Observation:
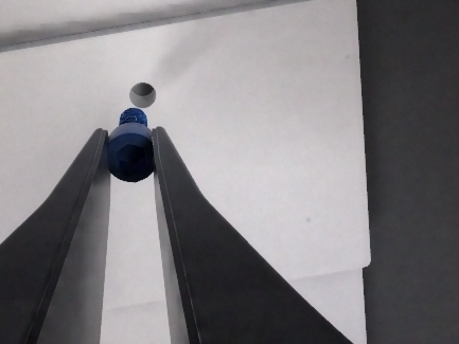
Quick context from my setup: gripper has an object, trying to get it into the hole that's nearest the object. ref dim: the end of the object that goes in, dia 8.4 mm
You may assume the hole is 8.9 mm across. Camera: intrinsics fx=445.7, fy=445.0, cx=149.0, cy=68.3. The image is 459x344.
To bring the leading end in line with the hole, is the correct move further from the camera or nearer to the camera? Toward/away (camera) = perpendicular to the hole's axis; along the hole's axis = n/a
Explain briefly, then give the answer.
Leading end at [133, 120], hole at [142, 95]
Gap along the axis ≈ 19.3 mm
Pushed straight in, it lands at [133, 100]
Its miss has a component of 5.2 px further from the camera
Scale that way ≈ 2.79 px/mm
Offset = 5.2 / 2.79 = 1.9 mm
Answer: Nearer
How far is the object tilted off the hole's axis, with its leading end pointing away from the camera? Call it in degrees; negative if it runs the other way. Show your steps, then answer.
If it were straight, the object would be seen about 20° from end-on
It's seen about 19° from end-on
Its back end leans 20 - 19 = 1° nearer to the camera, so its leading end points further from the camera
Answer: 1
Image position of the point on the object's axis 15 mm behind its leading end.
[132, 138]
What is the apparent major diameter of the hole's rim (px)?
26
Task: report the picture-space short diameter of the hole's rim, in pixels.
25
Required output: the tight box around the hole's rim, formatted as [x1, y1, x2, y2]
[129, 82, 155, 107]
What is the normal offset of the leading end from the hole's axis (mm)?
3.6
